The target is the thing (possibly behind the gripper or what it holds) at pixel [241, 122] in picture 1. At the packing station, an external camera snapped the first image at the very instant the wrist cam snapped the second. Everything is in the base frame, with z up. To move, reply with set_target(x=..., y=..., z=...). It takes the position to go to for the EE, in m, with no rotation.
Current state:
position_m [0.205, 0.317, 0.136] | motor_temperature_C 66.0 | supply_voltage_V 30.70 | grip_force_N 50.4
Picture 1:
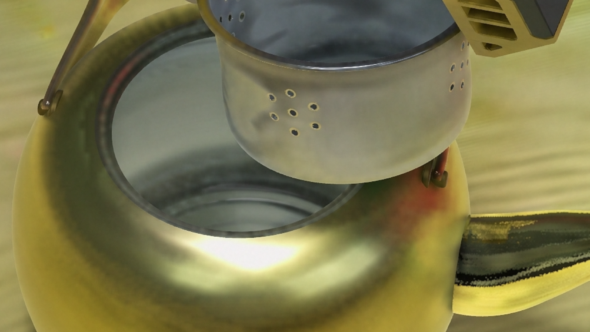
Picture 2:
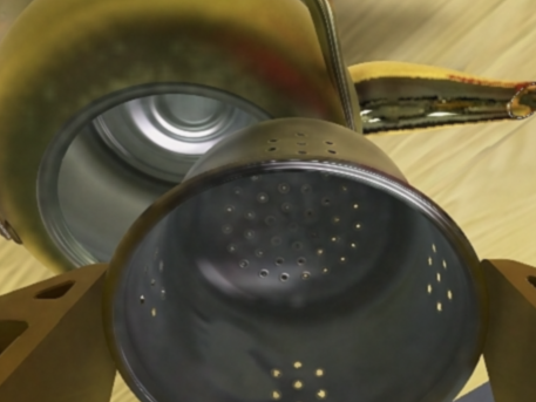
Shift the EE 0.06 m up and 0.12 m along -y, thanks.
set_target(x=0.205, y=0.197, z=0.196)

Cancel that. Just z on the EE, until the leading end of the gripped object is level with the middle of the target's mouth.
set_target(x=0.205, y=0.317, z=0.120)

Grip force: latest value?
50.4 N
